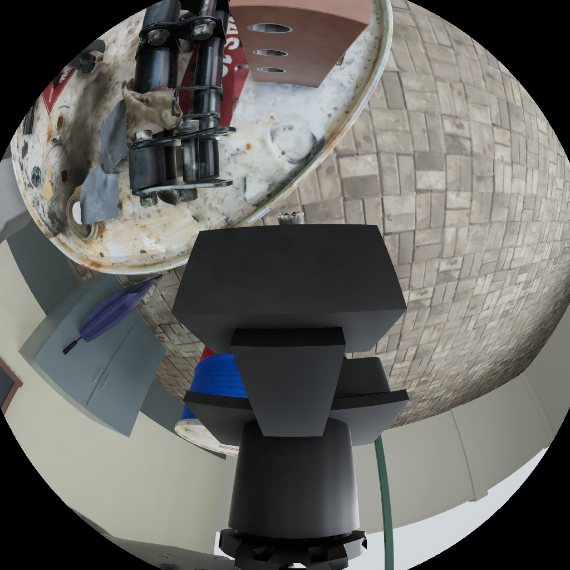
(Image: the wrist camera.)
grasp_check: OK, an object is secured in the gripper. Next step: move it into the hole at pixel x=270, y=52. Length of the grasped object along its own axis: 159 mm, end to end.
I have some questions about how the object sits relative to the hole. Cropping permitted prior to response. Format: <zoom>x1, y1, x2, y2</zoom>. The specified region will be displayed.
<zoom>160, 20, 400, 260</zoom>
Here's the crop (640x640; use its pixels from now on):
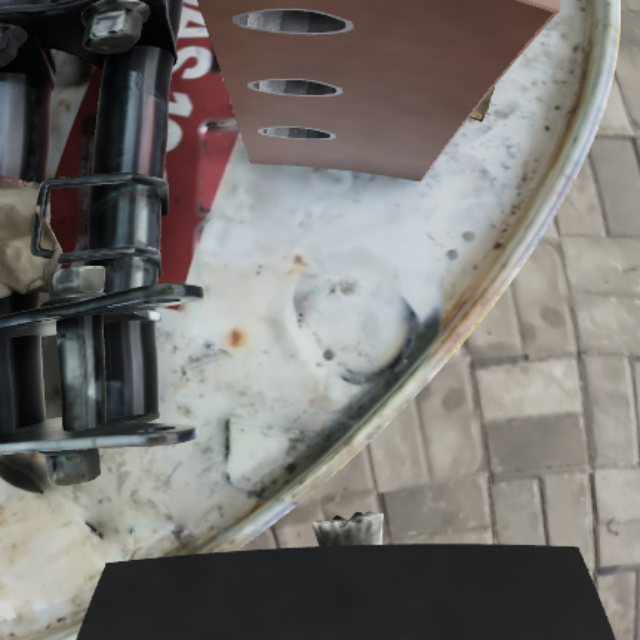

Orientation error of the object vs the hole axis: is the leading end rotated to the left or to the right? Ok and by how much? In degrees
left, 10°

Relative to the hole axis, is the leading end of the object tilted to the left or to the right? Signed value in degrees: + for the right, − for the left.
-10

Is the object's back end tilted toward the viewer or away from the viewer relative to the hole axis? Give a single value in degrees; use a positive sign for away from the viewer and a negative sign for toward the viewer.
+2

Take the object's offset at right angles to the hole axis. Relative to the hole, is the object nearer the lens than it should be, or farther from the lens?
Nearer

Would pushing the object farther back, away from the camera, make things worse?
No
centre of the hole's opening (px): (295, 87)
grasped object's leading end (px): (348, 514)
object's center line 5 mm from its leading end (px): (349, 534)
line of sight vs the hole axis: 63°
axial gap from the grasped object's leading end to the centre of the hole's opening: 103.7 mm
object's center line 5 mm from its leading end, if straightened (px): (345, 535)
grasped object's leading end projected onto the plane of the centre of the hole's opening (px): (406, 82)
